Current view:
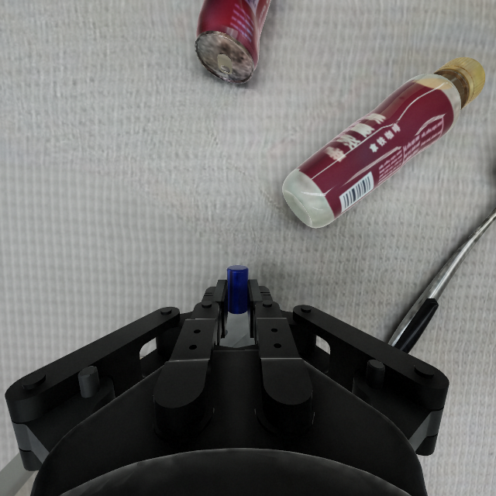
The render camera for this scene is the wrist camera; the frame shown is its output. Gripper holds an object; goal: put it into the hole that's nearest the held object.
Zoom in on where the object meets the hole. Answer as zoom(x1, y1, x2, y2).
zoom(180, 250, 310, 380)
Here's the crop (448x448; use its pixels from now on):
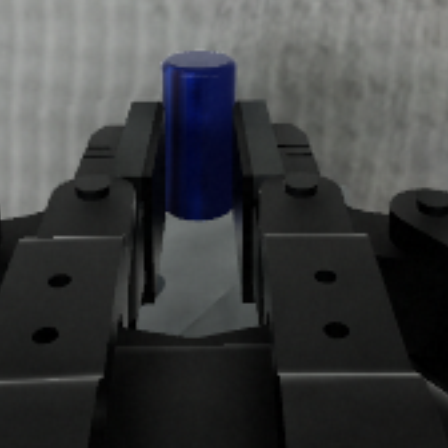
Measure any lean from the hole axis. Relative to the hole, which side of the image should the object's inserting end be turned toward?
Right
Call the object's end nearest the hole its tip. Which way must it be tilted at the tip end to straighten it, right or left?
right
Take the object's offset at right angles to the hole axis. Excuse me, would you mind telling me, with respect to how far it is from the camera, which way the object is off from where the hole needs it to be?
Too near the camera
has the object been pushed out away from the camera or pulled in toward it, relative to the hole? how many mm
pulled in toward the camera, 10.2 mm
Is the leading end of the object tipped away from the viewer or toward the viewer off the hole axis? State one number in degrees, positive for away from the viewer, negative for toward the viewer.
+8
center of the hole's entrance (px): [120, 293]
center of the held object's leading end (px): [198, 204]
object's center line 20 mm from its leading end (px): [198, 109]
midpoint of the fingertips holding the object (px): [199, 161]
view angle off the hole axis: 66 deg
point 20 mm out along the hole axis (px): [101, 202]
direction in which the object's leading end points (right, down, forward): [-0.01, 0.98, 0.19]
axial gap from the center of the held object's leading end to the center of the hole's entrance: 17.9 mm
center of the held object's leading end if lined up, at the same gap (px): [103, 211]
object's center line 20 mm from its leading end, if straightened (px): [179, 108]
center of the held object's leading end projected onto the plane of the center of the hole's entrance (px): [216, 289]
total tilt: 13 deg
